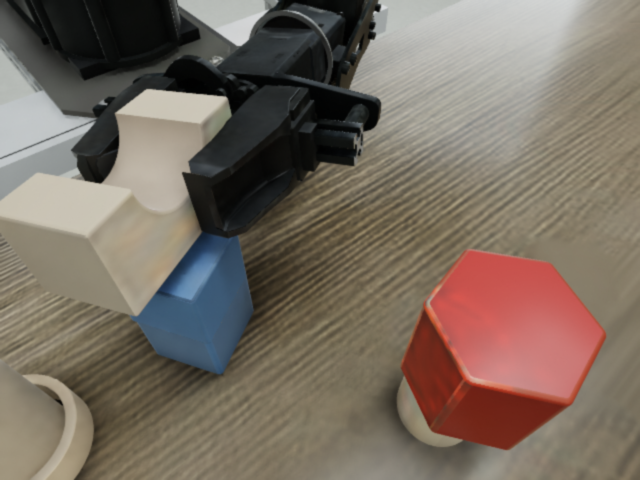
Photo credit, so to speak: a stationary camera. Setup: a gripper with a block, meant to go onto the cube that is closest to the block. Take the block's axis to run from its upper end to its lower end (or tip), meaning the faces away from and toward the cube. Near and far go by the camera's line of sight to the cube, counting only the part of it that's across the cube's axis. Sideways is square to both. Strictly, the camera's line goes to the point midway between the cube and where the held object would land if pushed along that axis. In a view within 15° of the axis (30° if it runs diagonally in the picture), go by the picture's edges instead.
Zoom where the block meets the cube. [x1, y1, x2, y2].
[0, 150, 310, 460]
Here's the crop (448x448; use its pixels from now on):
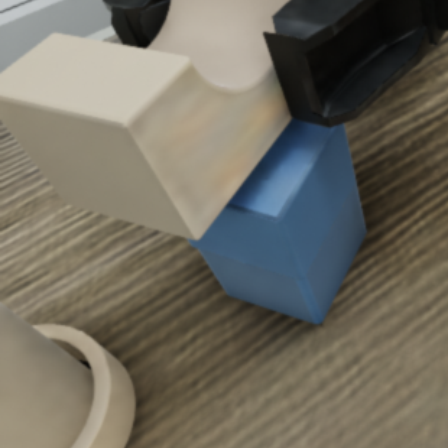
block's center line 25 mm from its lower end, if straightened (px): x=189, y=22

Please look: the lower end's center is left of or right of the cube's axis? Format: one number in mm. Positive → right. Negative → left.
-1.5

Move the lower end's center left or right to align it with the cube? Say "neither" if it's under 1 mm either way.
right
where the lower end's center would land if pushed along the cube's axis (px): x=235, y=130
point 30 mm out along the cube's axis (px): x=208, y=43
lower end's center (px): x=228, y=112
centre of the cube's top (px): x=250, y=146

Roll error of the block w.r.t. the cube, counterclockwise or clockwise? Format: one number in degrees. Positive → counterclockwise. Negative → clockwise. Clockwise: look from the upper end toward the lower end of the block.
-1
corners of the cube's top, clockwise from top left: x=225, y=80, x=345, y=112, x=280, y=224, x=146, y=183
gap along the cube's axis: 5.9 mm
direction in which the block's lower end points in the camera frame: [0.08, 0.72, 0.69]

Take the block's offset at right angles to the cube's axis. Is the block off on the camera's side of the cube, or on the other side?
the other side

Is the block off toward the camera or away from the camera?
away from the camera
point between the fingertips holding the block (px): x=214, y=71

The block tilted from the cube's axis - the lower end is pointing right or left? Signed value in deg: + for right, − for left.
+1

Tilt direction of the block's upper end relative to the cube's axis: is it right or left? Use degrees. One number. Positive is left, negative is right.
+1
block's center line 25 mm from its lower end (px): x=183, y=11

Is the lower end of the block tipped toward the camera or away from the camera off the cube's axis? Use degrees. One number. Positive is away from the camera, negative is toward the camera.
-9

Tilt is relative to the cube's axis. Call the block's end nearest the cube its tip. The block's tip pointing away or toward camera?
toward
